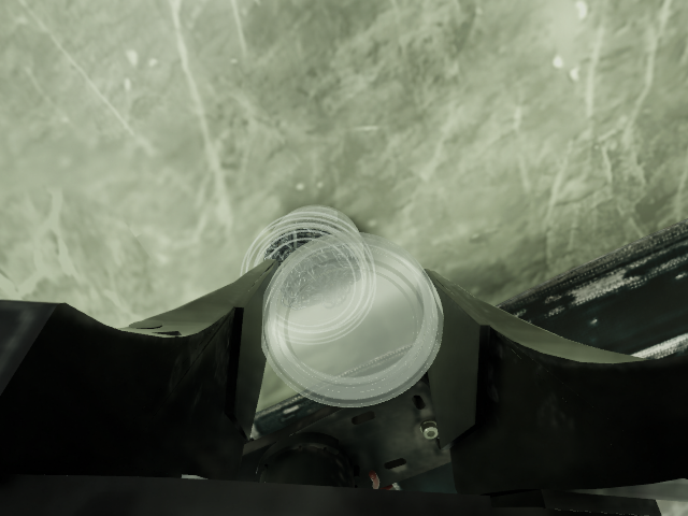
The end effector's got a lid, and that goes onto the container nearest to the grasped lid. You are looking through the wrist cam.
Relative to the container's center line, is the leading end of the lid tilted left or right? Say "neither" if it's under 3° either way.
neither
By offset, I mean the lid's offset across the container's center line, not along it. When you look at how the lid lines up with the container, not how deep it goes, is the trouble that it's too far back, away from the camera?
No
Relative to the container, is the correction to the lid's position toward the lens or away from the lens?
Away from the lens
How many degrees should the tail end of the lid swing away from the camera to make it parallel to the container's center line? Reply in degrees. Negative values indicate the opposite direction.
0
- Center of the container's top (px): (308, 284)
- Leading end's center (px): (350, 314)
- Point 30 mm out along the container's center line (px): (300, 316)
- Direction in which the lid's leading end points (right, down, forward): [0.00, -0.30, 0.95]
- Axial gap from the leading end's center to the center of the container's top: 32.7 mm
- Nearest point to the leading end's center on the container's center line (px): (299, 319)
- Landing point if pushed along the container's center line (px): (349, 280)
